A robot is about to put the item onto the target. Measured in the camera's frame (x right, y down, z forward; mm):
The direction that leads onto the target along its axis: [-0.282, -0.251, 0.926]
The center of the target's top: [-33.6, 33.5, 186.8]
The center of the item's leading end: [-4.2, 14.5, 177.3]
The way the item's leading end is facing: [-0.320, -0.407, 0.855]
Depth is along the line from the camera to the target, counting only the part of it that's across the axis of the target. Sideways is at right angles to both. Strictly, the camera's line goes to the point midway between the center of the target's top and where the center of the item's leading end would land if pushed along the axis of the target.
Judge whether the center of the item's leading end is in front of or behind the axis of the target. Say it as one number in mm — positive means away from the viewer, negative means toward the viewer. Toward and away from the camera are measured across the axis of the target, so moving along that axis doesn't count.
-9
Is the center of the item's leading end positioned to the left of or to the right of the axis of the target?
Right
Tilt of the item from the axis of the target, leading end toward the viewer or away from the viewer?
Toward
